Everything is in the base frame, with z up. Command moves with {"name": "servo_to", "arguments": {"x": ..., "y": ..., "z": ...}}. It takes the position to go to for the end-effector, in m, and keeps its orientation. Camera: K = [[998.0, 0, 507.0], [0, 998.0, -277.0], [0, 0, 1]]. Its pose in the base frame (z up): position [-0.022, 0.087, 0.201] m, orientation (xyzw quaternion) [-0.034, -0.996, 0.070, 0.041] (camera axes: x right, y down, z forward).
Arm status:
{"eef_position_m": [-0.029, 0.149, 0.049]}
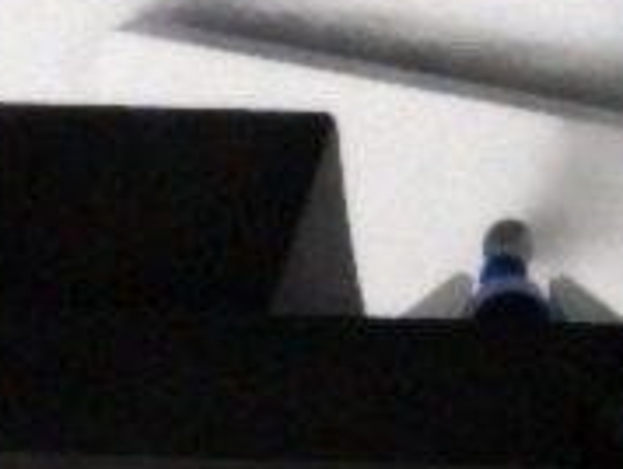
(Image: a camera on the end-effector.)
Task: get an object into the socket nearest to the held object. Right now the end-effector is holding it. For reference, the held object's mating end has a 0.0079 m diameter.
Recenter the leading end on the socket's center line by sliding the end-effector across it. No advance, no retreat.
{"name": "servo_to", "arguments": {"x": -0.031, "y": 0.147, "z": 0.049}}
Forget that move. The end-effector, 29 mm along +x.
{"name": "servo_to", "arguments": {"x": 0.000, "y": 0.149, "z": 0.049}}
